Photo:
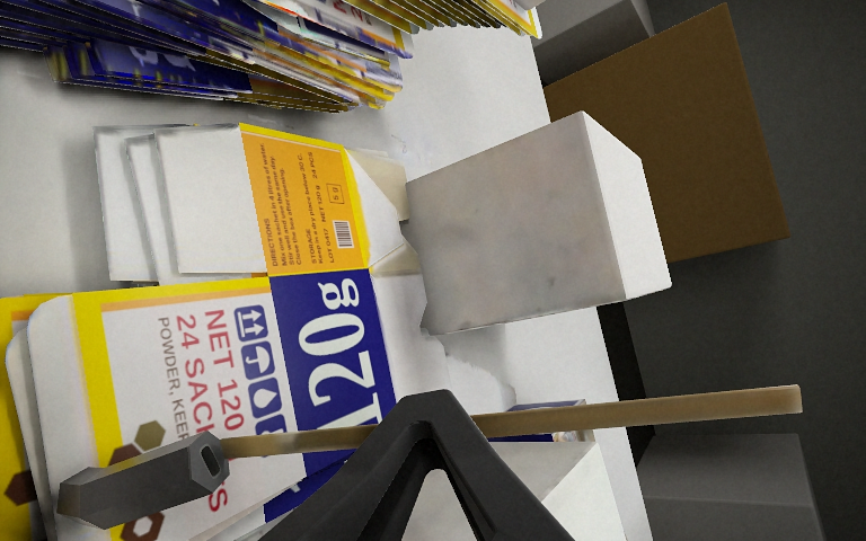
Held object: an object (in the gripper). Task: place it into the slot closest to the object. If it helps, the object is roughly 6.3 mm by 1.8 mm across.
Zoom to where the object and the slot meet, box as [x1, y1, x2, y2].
[180, 380, 300, 500]
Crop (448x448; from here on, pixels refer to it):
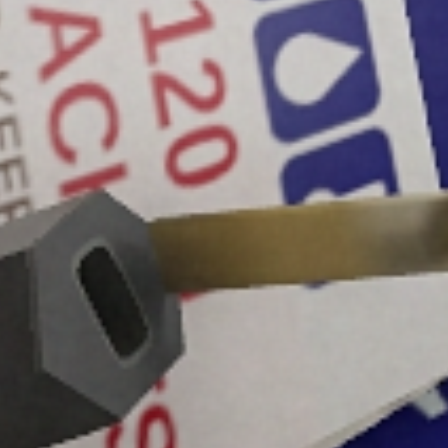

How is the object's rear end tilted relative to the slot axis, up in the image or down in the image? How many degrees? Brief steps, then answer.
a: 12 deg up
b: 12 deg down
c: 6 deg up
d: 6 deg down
Leading end at (163, 256)
20 mm back along its center line: (385, 236)
If it were straight, that would be at (379, 180)
The difference has a component of 55.3 px down in the image
At about 13.19 px/mm, that's 55.3 / 13.19 = 4.2 mm
Its rear end leans asin(4.2 / 20) = 12° that way, so its leading end points up in the image
Final answer: b

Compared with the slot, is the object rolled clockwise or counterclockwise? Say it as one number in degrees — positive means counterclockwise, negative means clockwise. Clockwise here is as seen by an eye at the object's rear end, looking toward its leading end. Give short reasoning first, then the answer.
Across its leading end, its midline runs from (153, 219) to (174, 291)
Matched to the slot, that would run from (152, 220) to (174, 291)
So it's rolled about 1° clockwise
Final answer: -1

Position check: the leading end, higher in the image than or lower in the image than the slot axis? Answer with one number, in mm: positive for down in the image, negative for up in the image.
-2.0

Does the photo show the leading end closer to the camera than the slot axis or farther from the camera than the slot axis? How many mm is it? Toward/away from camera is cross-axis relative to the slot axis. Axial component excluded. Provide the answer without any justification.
farther, 3.8 mm

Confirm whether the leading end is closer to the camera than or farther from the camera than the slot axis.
farther

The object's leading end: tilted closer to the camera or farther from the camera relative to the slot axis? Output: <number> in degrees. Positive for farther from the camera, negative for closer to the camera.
+1
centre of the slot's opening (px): (112, 301)
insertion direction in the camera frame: [-0.92, 0.36, 0.18]
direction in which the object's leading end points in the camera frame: [-0.96, 0.16, 0.24]
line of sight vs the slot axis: 50 deg
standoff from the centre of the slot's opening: 2.3 mm
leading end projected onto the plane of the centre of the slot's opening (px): (140, 264)
